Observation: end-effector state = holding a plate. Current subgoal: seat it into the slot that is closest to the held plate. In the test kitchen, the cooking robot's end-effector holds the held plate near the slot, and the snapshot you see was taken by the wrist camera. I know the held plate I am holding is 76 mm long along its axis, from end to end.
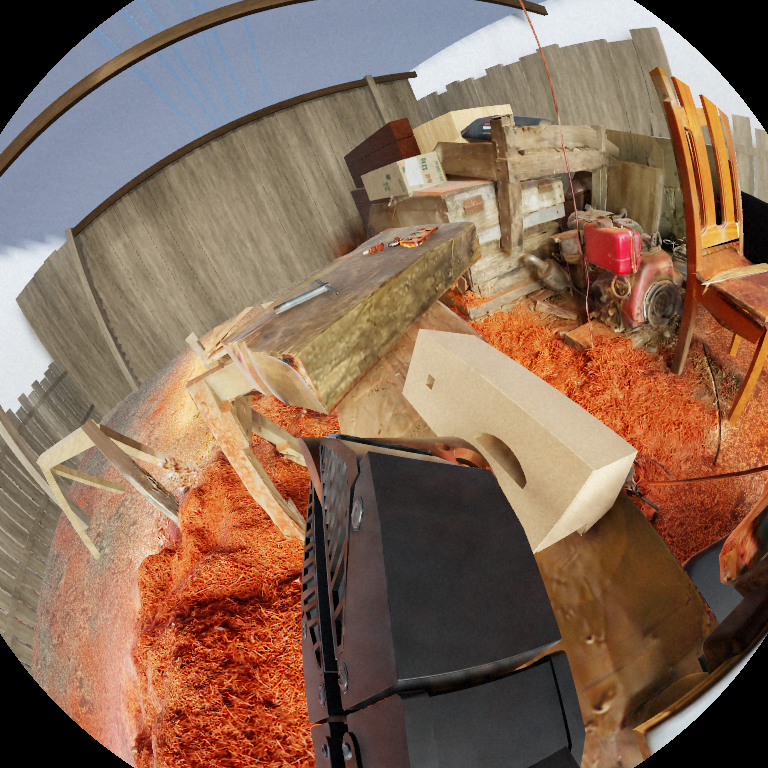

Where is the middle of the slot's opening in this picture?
[501, 453]

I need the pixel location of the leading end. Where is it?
[476, 456]

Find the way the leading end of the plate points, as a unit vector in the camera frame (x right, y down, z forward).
[0.84, 0.09, 0.54]

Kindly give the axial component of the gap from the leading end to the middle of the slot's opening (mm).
10.8 mm

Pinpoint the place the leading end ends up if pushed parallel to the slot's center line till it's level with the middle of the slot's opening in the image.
[493, 453]

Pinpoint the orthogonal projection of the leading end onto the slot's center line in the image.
[484, 456]

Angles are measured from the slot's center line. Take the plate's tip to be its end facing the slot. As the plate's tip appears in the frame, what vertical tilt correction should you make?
Tip tilted up

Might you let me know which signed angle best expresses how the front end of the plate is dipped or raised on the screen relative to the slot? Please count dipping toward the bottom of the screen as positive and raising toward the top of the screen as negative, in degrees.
+2°

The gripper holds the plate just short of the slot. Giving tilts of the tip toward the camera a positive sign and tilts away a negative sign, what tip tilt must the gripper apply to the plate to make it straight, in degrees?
+9°

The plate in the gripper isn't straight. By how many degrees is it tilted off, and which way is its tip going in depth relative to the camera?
9°, tip away from the camera

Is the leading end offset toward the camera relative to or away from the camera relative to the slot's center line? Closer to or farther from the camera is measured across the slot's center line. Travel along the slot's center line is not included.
Away

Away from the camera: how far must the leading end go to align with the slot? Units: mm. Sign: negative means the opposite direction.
-5.2
